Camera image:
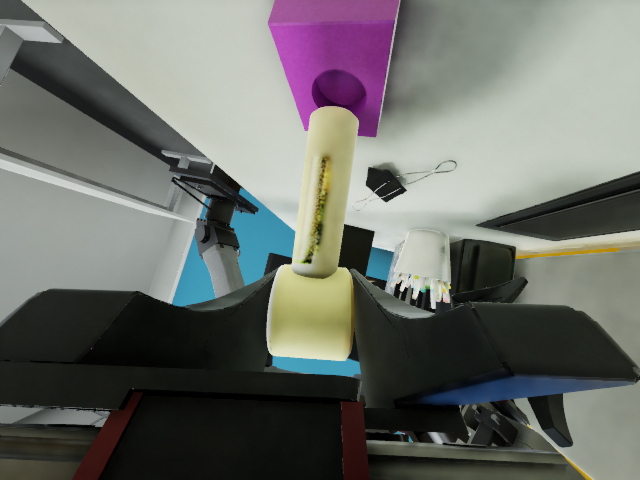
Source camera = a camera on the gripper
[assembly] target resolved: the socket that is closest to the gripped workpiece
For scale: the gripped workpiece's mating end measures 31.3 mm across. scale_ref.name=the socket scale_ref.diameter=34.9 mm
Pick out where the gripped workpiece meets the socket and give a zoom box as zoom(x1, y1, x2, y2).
zoom(130, 0, 470, 340)
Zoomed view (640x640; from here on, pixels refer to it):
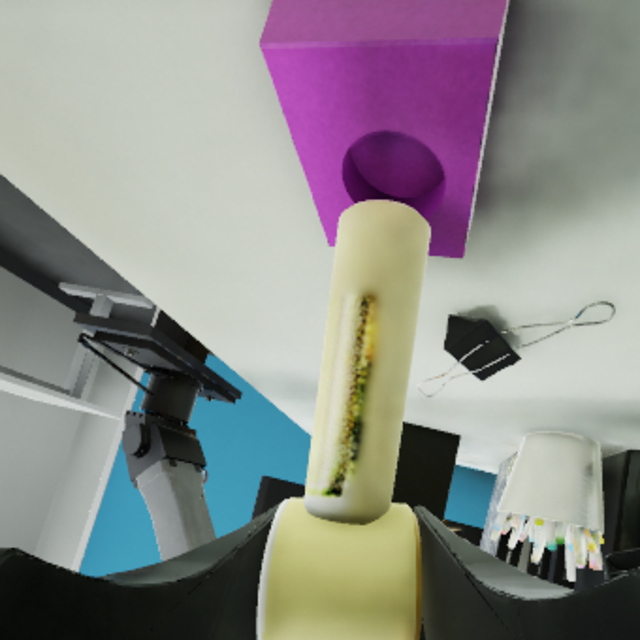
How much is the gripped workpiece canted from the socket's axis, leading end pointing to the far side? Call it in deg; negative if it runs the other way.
-12
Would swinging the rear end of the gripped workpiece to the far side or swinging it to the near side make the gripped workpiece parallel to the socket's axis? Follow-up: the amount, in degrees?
Near side, 12 degrees
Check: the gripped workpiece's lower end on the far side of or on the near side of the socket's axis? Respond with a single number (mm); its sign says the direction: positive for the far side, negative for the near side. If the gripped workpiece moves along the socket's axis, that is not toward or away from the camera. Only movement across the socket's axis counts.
2.7
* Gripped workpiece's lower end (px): (383, 221)
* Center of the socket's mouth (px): (392, 184)
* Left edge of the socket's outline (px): (341, 167)
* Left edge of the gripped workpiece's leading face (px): (340, 216)
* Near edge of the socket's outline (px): (405, 133)
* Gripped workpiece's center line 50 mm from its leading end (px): (369, 372)
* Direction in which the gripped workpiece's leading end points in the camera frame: [0.09, -0.99, -0.10]
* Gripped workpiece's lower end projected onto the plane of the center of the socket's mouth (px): (391, 190)
